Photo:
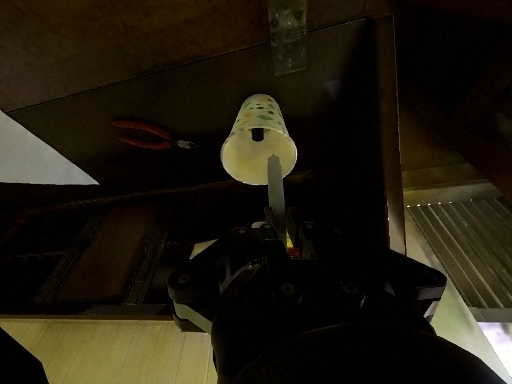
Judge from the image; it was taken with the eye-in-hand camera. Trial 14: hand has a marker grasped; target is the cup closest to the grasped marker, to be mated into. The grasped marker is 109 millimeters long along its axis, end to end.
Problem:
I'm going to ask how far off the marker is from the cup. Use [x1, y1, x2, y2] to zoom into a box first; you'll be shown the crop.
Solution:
[220, 50, 400, 230]
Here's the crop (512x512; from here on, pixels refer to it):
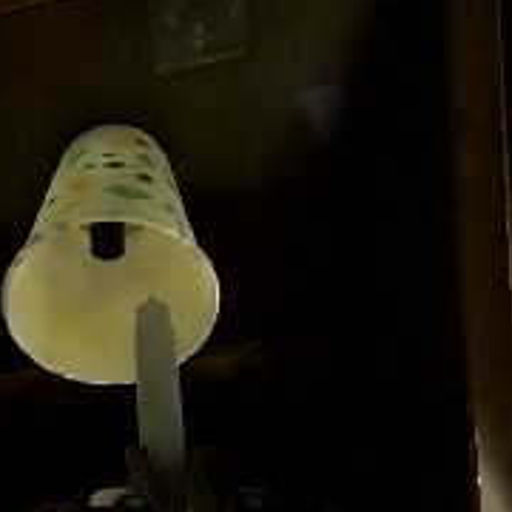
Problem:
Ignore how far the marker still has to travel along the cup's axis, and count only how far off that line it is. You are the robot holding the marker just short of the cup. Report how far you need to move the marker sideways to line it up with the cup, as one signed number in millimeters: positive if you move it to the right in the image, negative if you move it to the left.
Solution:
-16.7 mm
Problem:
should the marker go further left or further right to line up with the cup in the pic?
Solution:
further left
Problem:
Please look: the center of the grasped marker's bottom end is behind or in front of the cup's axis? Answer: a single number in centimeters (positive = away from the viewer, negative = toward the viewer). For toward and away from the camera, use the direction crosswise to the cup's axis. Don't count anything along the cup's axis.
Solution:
-0.77
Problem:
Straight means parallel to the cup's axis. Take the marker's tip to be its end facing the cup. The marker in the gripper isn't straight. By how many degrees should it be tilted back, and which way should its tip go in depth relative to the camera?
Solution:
14°, tip away from the camera
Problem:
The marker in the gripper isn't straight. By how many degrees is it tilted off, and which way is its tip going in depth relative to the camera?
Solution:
14°, tip toward the camera
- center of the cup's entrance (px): (110, 313)
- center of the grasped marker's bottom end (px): (151, 297)
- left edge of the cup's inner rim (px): (10, 317)
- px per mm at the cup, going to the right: 2.4
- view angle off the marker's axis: 54°
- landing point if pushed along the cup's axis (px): (151, 297)
